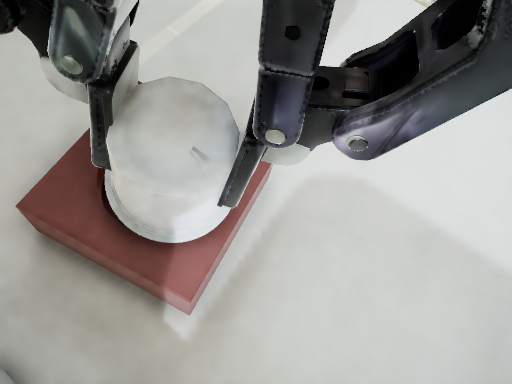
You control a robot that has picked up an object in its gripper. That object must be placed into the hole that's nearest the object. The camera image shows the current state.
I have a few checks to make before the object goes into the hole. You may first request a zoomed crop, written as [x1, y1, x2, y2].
[30, 20, 310, 300]
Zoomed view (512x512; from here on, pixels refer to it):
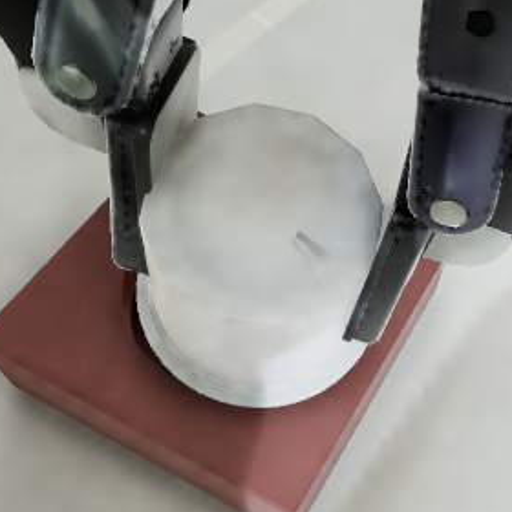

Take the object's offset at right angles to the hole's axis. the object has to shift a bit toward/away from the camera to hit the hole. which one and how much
away, 5.3 mm

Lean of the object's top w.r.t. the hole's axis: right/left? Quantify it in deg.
Right, 1°

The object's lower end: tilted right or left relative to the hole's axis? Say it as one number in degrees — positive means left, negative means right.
1

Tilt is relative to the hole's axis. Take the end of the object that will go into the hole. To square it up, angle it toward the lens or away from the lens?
Toward the lens

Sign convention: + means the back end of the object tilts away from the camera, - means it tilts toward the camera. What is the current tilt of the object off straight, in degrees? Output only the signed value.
-14

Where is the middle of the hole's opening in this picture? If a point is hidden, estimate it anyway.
[243, 285]

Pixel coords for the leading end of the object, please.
[262, 290]

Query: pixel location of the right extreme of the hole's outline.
[356, 277]

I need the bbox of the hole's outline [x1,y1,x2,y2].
[122, 193, 357, 392]

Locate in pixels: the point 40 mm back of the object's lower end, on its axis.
[265, 223]

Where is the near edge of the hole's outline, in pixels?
[251, 392]

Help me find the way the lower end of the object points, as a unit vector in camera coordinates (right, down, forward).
[-0.21, 0.24, 0.95]

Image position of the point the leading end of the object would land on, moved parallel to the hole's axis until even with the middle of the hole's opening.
[263, 304]
